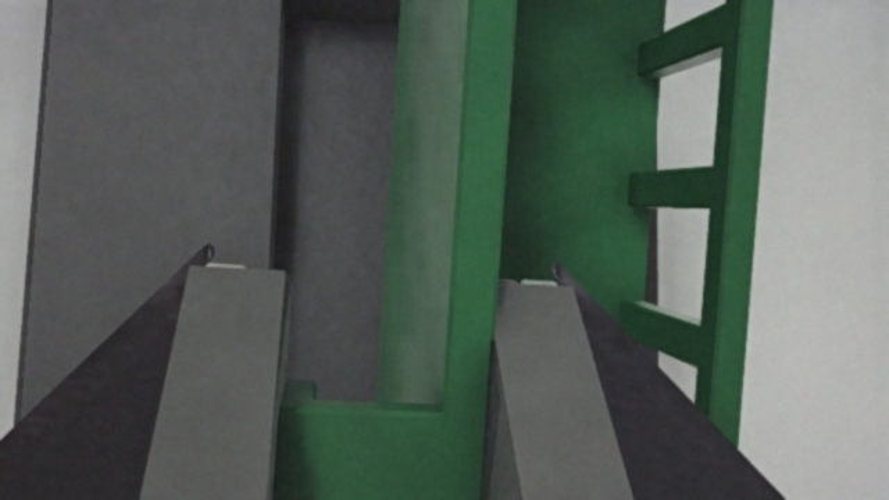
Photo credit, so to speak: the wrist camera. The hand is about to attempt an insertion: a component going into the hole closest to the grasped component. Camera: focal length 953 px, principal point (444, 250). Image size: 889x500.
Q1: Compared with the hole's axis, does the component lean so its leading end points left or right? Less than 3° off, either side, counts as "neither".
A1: neither
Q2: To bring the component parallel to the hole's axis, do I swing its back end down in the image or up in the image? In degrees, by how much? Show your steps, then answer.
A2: Leading end at (519, 182)
50 mm back along its center line: (682, 171)
If it were straight, that would be at (668, 35)
The difference has a component of 131.4 px down in the image
At about 14.74 px/mm, that's 131.4 / 14.74 = 8.9 mm
Its back end leans asin(8.9 / 50) = 10° that way, so its leading end points up in the image
=> up, 10°
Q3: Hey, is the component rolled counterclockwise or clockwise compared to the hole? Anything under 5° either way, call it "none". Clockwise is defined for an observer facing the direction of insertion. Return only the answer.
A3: none
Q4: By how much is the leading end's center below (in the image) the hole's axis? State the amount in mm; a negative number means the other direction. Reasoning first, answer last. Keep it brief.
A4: Leading end at (519, 182), hole at (399, 230)
Gap along the axis ≈ 26.4 mm
Pushed straight in, it lands at (483, 217)
Its miss has a component of 14.5 px up in the image
Scale that way ≈ 6.85 px/mm
Offset = 14.5 / 6.85 = 2.1 mm
=> -2.1
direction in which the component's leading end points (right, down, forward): [-0.14, -0.06, 0.99]
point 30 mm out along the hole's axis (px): (419, 192)
